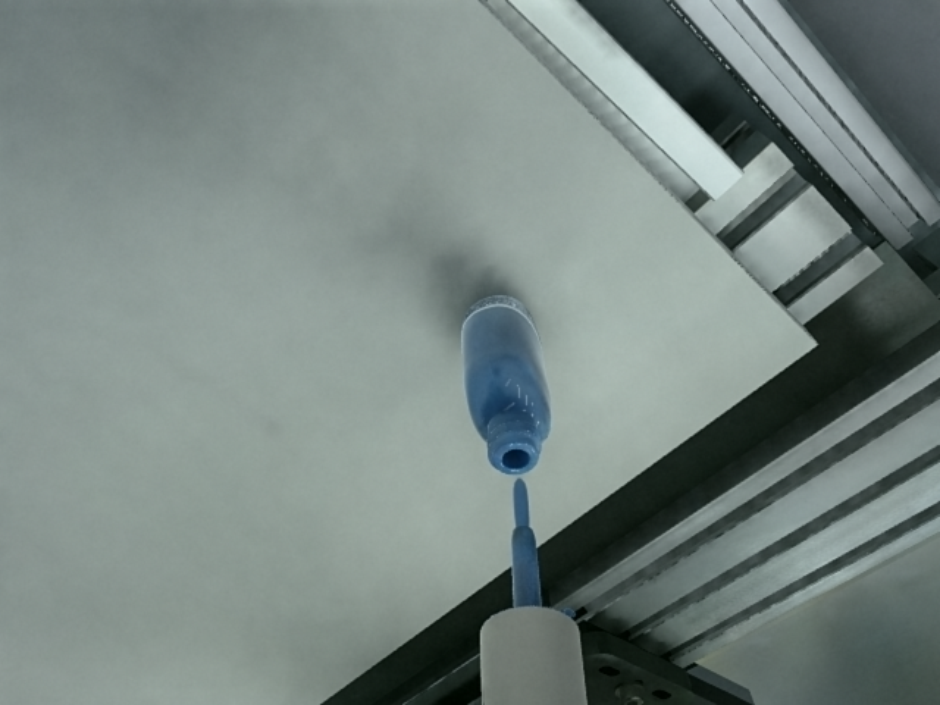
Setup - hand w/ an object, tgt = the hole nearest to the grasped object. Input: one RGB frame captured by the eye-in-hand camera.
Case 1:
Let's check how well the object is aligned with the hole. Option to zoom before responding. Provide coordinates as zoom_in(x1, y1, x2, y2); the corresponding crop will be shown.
zoom_in(380, 370, 640, 630)
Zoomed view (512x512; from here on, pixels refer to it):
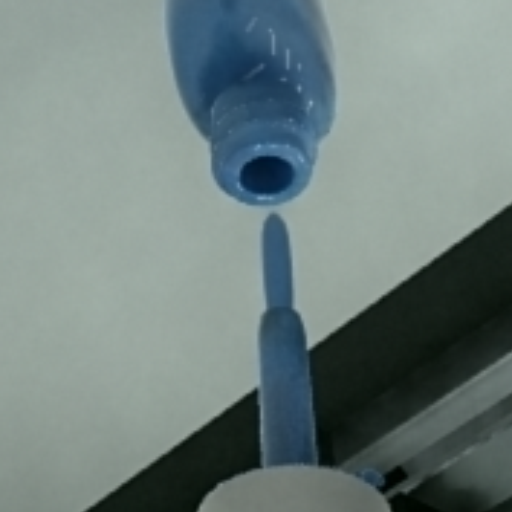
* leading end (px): [273, 216]
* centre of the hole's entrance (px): [266, 176]
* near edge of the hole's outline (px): [264, 156]
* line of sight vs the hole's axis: 46 degrees
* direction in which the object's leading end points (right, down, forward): [0.01, -0.60, 0.80]
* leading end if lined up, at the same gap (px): [274, 243]
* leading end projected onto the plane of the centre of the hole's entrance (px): [265, 150]

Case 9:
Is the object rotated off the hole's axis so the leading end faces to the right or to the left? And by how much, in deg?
right, 2 degrees

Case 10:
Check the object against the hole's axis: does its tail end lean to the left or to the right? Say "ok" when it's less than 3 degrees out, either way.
ok

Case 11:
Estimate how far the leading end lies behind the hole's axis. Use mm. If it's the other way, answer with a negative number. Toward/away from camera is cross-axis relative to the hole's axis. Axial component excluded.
-4

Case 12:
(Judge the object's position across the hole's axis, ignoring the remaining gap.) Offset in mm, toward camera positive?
4 mm
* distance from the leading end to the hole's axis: 4 mm
